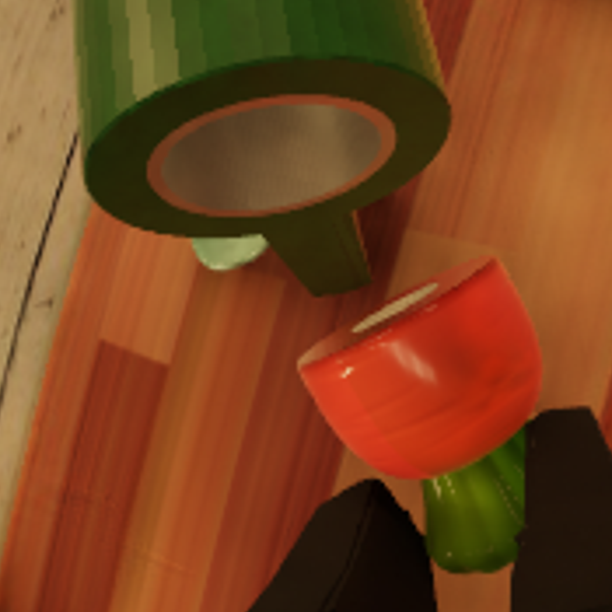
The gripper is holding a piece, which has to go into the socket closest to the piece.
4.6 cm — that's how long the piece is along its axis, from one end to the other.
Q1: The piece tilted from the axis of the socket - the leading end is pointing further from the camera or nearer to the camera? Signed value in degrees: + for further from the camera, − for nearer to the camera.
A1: -22
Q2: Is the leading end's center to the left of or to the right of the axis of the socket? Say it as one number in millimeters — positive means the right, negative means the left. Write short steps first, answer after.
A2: Leading end at (392, 308), socket at (270, 162)
Gap along the axis ≈ 29.6 mm
Pushed straight in, it lands at (354, 145)
Its miss has a component of 85.9 px to the right
Scale that way ≈ 5.88 px/mm
Offset = 85.9 / 5.88 = 14.6 mm
Final answer: 14.6
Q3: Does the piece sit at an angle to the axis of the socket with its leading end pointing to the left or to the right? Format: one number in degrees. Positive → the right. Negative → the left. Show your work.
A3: Leading end at (392, 308)
30 mm back along its center line: (482, 467)
If it were straight, that would be at (438, 491)
The difference has a component of 53.7 px to the right
At about 6.33 px/mm, that's 53.7 / 6.33 = 8.5 mm
Its back end leans asin(8.5 / 30) = 16° that way, so its leading end points to the left
Final answer: -16
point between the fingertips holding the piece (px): (495, 490)
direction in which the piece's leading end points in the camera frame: [-0.47, -0.88, -0.05]
